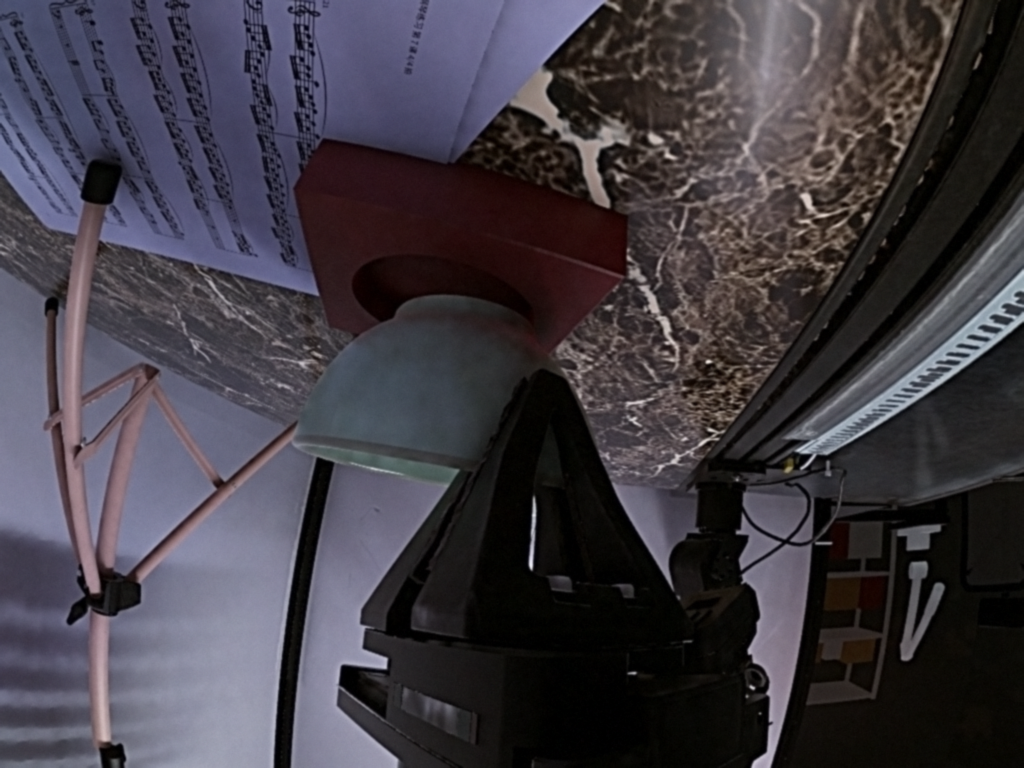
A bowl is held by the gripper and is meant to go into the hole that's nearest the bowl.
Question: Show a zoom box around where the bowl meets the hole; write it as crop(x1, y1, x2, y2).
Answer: crop(280, 150, 710, 580)
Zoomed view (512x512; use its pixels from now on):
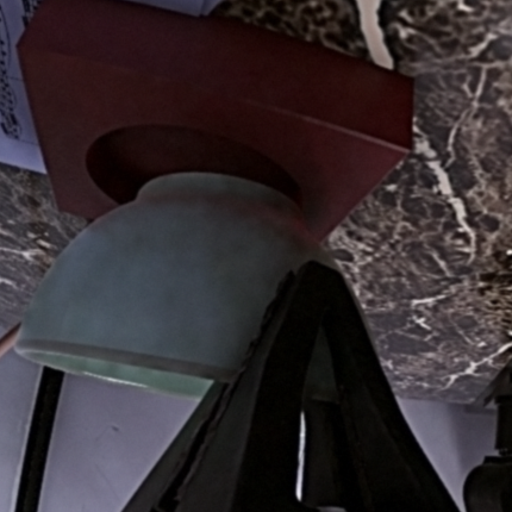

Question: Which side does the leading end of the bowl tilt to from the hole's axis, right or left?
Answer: left

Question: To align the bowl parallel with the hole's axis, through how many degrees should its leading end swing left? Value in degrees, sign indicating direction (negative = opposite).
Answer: -3

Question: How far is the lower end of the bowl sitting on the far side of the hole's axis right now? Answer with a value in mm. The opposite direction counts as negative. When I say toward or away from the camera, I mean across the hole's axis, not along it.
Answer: 3.9

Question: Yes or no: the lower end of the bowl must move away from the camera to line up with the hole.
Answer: no

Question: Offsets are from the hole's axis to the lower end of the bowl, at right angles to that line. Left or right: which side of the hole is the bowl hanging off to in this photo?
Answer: right

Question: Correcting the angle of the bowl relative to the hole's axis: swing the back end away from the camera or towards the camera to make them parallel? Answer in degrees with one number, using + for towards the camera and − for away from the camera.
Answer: 3

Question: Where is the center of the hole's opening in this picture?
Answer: (192, 189)

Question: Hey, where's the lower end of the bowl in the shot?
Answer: (220, 210)

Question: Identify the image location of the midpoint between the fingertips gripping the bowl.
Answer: (311, 285)

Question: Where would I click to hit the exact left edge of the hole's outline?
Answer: (85, 165)

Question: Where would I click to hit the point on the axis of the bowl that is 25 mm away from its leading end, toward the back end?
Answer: (209, 279)

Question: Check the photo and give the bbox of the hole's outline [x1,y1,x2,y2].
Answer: [85, 124, 303, 236]

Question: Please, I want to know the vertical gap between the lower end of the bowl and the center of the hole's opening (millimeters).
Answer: 3.2 mm

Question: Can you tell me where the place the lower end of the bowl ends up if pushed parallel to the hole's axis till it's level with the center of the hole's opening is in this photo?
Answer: (222, 202)

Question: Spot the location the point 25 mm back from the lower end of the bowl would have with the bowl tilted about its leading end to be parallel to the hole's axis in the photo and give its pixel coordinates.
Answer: (205, 277)

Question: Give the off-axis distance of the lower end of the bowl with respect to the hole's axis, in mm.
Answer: 11.7 mm
